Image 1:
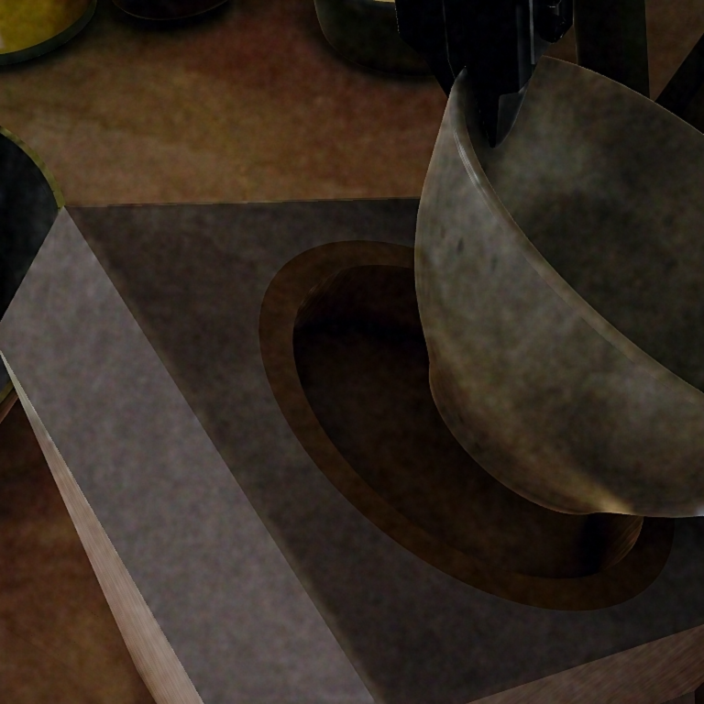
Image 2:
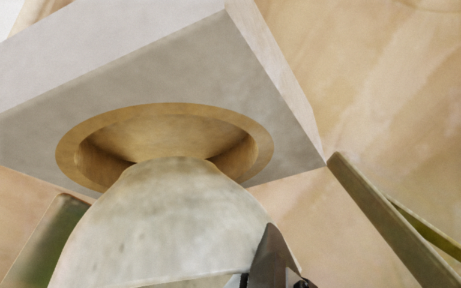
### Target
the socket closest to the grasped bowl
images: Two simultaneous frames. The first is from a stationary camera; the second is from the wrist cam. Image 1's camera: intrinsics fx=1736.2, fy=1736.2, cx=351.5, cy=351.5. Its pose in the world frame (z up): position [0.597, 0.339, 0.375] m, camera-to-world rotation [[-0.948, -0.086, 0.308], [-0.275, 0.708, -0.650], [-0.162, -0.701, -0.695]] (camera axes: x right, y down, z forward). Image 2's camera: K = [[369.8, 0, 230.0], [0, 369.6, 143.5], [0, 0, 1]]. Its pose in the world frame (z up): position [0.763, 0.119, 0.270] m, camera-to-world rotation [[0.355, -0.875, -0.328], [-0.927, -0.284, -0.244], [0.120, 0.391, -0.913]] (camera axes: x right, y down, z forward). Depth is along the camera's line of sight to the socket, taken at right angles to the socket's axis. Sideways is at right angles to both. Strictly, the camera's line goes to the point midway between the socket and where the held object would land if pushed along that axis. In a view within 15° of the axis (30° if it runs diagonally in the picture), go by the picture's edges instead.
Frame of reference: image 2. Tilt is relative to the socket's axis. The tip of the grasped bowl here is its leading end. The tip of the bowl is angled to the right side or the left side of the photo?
It is angled to the left side.
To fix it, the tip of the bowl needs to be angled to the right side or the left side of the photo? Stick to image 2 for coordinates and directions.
It needs to be angled to the right side.
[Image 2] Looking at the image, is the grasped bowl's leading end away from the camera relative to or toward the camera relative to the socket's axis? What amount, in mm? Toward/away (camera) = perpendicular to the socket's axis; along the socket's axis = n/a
away, 11 mm
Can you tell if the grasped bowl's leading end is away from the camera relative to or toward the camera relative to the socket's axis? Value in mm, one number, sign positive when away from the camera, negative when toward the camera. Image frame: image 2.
11
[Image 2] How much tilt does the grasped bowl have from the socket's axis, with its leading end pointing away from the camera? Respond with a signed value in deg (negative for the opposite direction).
-3
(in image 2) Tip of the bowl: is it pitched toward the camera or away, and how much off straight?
Toward, 3°
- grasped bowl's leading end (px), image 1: (523, 425)
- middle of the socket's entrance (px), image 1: (474, 412)
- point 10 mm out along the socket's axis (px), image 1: (499, 381)
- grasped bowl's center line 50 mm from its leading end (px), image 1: (668, 262)
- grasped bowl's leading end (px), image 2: (169, 175)
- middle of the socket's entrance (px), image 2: (170, 162)
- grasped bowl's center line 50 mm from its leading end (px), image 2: (177, 276)
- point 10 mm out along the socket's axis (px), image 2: (171, 181)
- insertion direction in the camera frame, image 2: [-0.11, -0.88, 0.47]
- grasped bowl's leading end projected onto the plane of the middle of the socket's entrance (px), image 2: (169, 172)
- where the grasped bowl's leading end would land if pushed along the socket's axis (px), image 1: (519, 430)
